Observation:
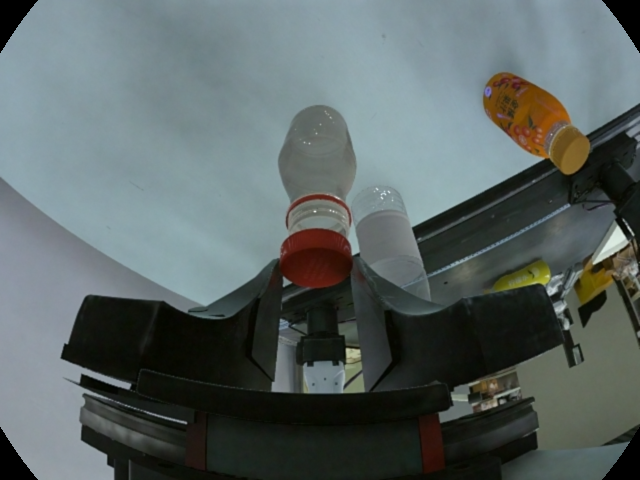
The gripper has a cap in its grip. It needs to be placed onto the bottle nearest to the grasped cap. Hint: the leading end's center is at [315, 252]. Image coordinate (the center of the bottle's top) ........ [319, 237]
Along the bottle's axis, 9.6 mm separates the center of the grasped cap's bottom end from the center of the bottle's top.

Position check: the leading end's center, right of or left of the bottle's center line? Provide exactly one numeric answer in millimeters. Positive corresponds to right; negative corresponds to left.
-2.1
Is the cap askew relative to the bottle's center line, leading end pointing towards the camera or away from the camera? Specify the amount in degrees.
Away, 1°
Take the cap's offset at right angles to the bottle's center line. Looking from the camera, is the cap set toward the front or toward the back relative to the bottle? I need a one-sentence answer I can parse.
It is set toward the back.
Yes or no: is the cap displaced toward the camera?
No
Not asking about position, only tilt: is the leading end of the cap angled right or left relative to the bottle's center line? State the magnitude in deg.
0°
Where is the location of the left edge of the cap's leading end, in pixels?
[280, 253]
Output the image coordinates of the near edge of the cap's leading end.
[314, 227]
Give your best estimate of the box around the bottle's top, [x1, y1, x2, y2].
[289, 216, 348, 254]
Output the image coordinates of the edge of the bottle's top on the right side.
[348, 236]
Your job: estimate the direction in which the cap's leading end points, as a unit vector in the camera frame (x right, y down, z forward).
[-0.03, -0.76, 0.65]
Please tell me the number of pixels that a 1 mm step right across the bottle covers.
1.7
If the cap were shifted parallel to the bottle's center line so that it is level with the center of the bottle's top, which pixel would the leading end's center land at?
[315, 239]
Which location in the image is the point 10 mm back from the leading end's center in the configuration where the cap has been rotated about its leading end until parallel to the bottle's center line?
[316, 267]
